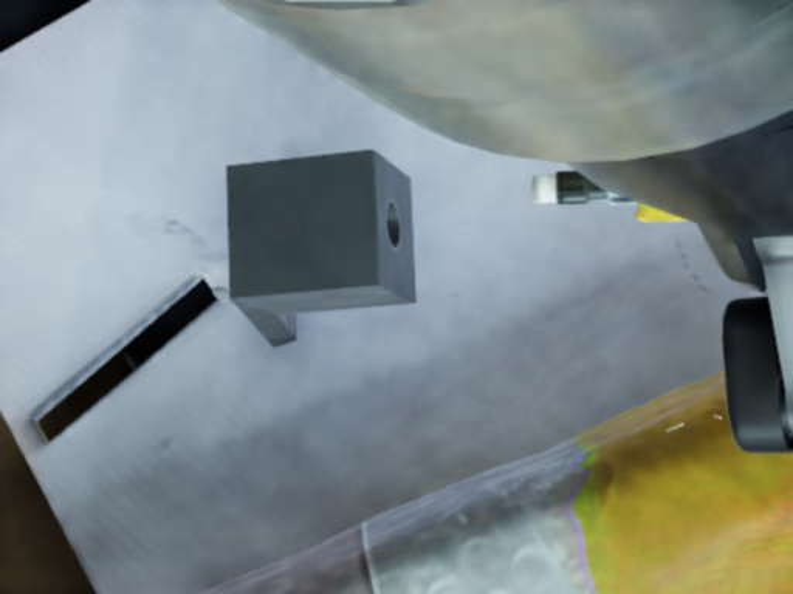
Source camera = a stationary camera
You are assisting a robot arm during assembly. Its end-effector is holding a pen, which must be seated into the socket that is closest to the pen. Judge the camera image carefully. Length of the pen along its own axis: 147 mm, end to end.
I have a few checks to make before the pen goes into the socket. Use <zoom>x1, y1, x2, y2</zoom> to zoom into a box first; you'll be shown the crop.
<zoom>350, 60, 620, 330</zoom>
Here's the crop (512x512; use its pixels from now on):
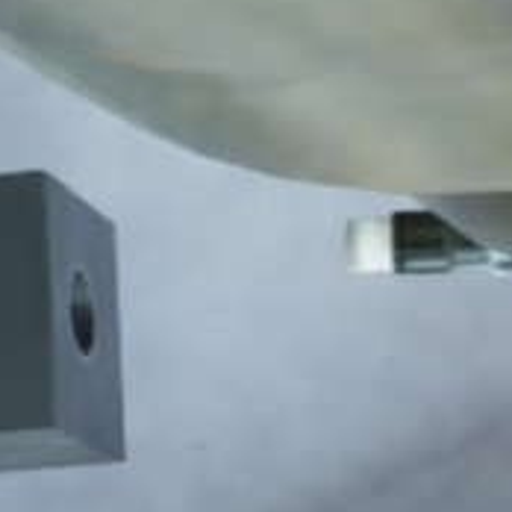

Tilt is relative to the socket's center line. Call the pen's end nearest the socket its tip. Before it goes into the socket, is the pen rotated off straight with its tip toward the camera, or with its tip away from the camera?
It's rotated with its tip toward the camera.

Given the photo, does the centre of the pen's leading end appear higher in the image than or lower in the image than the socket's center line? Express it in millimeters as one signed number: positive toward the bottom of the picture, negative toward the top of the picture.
-5

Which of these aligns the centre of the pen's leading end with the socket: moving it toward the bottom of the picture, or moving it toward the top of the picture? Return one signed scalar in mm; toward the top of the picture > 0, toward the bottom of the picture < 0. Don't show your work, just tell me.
-5

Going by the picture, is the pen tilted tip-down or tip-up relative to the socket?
tip-up

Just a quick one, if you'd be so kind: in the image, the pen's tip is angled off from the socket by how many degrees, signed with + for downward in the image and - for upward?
-4.2°
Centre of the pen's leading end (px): (347, 244)
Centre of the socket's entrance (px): (82, 313)
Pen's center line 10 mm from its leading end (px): (435, 241)
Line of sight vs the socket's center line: 74.5°
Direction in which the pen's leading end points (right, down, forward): [-0.98, 0.02, 0.18]
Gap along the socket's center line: 32 mm
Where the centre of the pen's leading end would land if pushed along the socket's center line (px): (81, 271)
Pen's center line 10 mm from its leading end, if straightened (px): (434, 235)
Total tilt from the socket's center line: 6.3°
